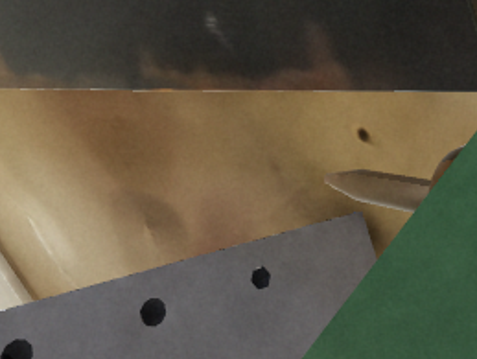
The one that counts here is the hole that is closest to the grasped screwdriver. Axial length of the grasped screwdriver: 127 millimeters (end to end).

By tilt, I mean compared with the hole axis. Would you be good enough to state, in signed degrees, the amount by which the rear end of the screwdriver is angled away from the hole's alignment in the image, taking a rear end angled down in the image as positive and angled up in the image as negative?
+24°
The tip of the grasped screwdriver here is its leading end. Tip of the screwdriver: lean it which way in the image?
Right
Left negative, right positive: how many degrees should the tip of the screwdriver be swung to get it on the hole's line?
8°
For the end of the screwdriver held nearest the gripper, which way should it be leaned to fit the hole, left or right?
left
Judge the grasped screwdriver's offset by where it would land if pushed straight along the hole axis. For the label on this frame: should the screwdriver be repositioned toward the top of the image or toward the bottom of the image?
Bottom
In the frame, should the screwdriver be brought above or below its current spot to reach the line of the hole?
Below
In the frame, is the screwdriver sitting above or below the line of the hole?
Above
